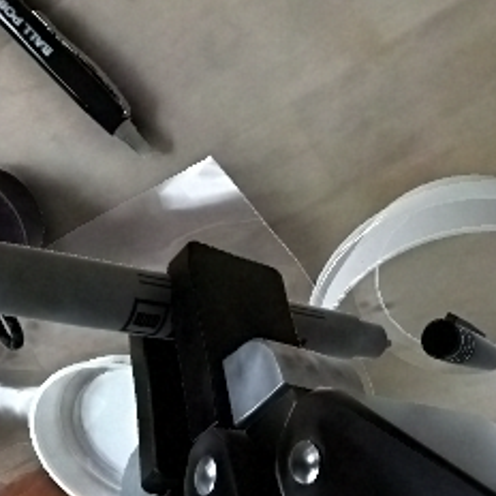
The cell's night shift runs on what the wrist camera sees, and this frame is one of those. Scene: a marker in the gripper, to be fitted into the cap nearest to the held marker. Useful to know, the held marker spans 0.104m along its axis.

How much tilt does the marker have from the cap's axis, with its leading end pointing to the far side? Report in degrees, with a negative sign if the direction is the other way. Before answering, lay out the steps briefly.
Leading end at [390, 343]
50 mm back along its center line: [235, 317]
If it were straight, that would be at [268, 305]
The difference has a component of 30.2 px to the far side
At about 3.89 px/mm, that's 30.2 / 3.89 = 7.8 mm
Its tail end leans asin(7.8 / 50) = 9° that way, so its leading end points to the near side
Answer: -9
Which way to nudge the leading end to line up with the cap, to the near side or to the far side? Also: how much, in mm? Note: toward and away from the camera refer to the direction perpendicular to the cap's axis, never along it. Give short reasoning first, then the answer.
Leading end at [390, 343], cap at [439, 338]
Gap along the axis ≈ 34.2 mm
Pushed straight in, it lands at [442, 360]
Its miss has a component of 9.6 px to the near side
Scale that way ≈ 3.19 px/mm
Offset = 9.6 / 3.19 = 3.0 mm
Answer: far side, 3.0 mm
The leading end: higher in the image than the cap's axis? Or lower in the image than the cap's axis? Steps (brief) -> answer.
Leading end at [390, 343], cap at [439, 338]
Gap along the axis ≈ 34.2 mm
Pushed straight in, it lands at [442, 360]
Its miss has a component of 19.9 px toward the bottom of the picture
Scale that way ≈ 3.33 px/mm
Offset = 19.9 / 3.33 = 6.0 mm
Answer: lower
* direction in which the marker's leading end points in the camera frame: [0.74, 0.15, 0.65]
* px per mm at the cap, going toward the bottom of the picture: 3.3
